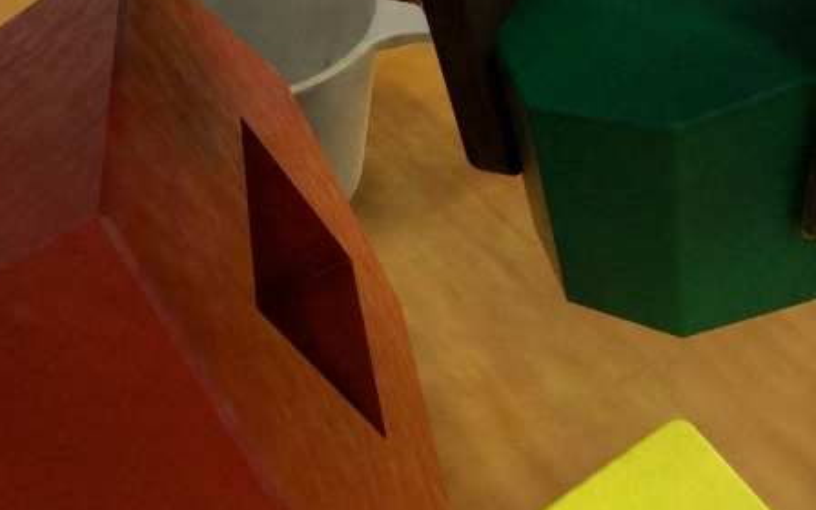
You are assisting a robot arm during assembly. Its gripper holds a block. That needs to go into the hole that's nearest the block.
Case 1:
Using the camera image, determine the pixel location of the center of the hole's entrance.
(314,278)
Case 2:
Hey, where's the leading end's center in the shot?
(530,177)
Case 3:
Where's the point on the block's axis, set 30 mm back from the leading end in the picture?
(781,87)
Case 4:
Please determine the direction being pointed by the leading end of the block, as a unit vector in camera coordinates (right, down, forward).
[-0.90, 0.32, 0.29]
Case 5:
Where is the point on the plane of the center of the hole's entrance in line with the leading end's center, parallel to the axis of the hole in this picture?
(306,276)
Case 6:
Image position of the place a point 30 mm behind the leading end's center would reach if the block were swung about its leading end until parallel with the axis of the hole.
(783,65)
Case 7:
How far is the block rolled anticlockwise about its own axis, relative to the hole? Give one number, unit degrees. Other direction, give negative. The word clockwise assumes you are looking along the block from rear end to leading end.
0
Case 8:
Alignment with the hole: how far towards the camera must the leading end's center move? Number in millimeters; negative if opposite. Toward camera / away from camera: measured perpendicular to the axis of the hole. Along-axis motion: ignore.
-3
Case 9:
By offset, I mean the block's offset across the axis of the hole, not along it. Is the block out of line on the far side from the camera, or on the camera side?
On the camera side, 3 mm.
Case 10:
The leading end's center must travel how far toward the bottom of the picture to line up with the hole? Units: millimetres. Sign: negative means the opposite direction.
1
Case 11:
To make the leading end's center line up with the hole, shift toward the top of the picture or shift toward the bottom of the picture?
down
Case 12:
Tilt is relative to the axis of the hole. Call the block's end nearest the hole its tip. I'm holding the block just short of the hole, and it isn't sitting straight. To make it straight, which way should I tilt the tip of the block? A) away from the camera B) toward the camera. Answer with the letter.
A
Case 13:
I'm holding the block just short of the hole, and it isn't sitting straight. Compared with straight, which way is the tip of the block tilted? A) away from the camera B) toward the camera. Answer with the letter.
B
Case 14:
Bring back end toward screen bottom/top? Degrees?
Toward screen top, 4°
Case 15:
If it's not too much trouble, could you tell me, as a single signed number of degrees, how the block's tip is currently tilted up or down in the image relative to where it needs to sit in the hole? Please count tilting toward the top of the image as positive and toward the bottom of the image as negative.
+4°
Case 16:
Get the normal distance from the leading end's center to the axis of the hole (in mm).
4 mm
